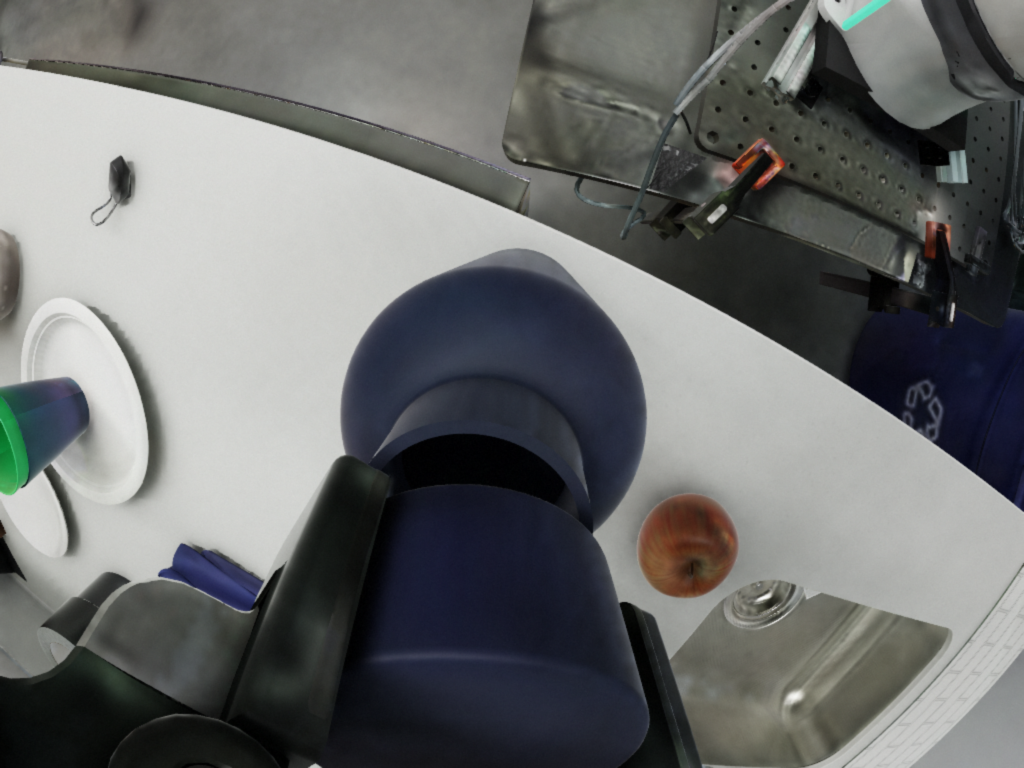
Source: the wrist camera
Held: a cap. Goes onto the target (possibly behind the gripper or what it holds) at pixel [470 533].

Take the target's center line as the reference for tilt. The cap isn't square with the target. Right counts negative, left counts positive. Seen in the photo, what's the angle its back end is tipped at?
-7°
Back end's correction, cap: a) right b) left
b
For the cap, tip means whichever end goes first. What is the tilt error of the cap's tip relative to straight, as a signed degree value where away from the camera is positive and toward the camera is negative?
-6°
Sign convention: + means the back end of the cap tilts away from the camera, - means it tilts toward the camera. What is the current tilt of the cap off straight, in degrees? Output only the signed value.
+6
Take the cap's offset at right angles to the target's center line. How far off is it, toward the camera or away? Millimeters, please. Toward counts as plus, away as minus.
-7.7 mm
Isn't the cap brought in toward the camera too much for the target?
No
